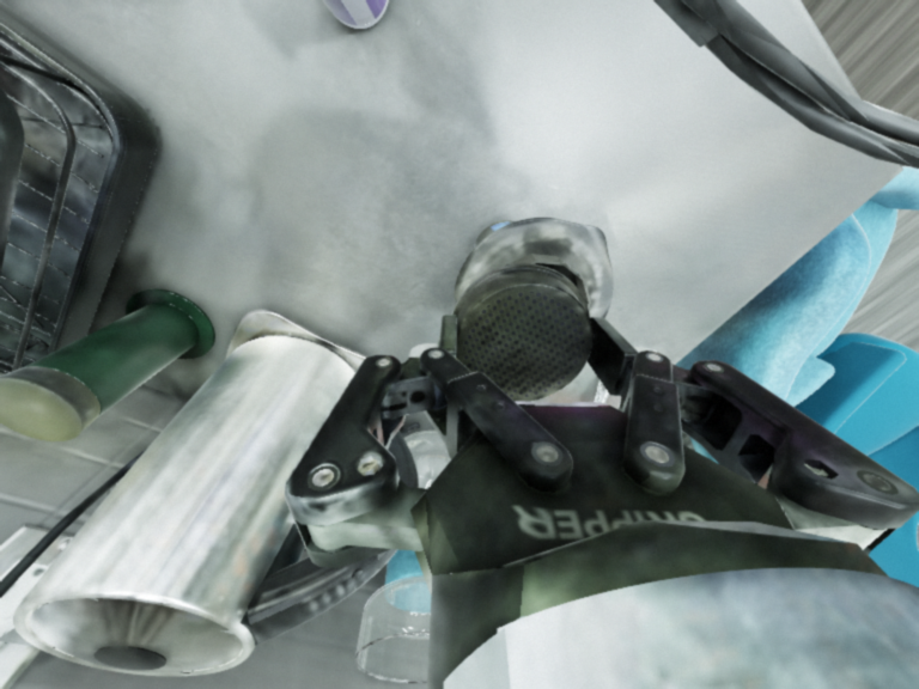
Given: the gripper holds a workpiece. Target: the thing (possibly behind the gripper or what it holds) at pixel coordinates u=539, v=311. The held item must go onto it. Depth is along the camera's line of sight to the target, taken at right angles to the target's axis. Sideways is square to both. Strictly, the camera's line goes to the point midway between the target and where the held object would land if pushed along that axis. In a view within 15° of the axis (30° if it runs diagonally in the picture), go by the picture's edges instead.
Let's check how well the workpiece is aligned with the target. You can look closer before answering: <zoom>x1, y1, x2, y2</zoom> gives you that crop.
<zoom>350, 220, 640, 510</zoom>
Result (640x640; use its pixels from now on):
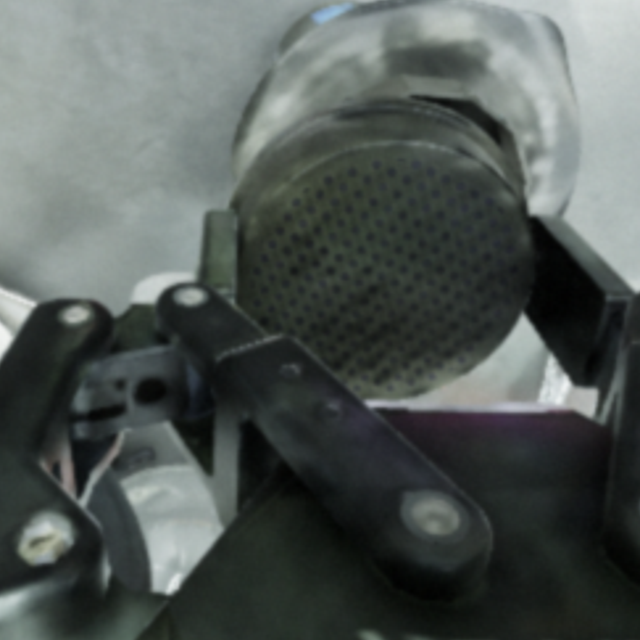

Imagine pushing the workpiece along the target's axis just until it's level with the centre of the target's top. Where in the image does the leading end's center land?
(351,201)

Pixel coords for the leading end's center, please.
(370,247)

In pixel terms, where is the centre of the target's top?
(417,201)

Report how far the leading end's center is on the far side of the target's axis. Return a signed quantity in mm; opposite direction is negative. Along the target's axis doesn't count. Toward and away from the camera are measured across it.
-9.5

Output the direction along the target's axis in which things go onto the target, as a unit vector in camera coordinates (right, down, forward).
[-0.04, -0.50, 0.86]

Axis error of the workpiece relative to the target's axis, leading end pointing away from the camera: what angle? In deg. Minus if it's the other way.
1.2

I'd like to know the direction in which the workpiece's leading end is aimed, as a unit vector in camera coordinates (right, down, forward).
[-0.01, -0.50, 0.87]

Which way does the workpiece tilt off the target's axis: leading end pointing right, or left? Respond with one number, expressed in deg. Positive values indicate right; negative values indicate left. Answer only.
1.1

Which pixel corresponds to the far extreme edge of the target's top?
(457,285)

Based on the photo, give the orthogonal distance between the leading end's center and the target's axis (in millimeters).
18.5 mm
